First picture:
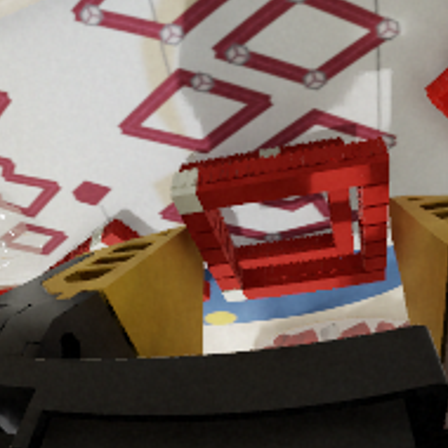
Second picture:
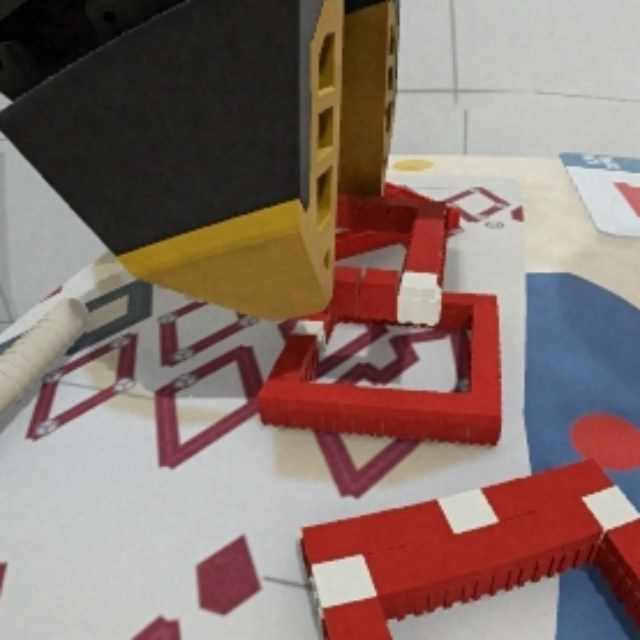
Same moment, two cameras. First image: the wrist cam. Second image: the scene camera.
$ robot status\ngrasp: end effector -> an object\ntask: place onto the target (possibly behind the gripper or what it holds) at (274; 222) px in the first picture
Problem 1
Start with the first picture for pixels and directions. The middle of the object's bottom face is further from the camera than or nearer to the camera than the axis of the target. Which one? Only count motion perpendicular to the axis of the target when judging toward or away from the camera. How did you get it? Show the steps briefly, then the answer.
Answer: The first picture: leading end at (291, 224), target at (274, 222)
The second picture: leading end at (330, 258), target at (392, 339)
Let g be the gap along the axis, d the offset away from the first picture's camera, and s the offset to the right in the first picture
s ≈ 5.8 mm
In the first picture it looks 1.0 mm out along the axis: 0.73 g + 0.68 d - 0.02 s = 1.0
In the second picture it looks -15.3 mm across the axis (right is positive): 0.96 d + 0.29 s = -15.3
Solving: g = 18.0 mm, d = -17.7 mm
Answer: Nearer
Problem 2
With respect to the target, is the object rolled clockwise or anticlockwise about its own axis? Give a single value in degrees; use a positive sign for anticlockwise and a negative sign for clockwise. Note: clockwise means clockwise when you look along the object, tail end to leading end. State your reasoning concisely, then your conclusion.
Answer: Across its leading end, its midline runs from (202, 235) to (384, 211)
Matched to the target, that would run from (203, 236) to (384, 210)
So it's rolled about 1° clockwise
Answer: -1
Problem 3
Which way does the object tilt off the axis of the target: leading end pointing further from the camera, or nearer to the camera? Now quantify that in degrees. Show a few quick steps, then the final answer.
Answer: Leading end at (291, 224)
10 mm back along its center line: (293, 251)
If it were straight, that would be at (293, 250)
The difference has a component of 1.3 px further from the camera
At about 2.18 px/mm, that's 1.3 / 2.18 = 0.6 mm
Its tail end leans asin(0.6 / 10) = 3° that way, so its leading end points nearer to the camera
Answer: 3 deg nearer
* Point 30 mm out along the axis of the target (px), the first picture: (276, 291)
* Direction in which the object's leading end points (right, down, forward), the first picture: [-0.05, -0.71, 0.71]
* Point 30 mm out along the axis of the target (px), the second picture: (389, 226)
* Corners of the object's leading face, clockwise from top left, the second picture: (258, 214), (453, 227), (438, 326), (175, 299)
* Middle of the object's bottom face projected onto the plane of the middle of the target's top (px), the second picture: (335, 319)
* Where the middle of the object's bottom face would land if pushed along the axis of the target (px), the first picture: (289, 184)
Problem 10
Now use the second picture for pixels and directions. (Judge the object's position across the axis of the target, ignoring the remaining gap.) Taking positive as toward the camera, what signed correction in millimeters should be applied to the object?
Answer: +11.6 mm
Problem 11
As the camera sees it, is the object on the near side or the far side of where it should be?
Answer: the far side
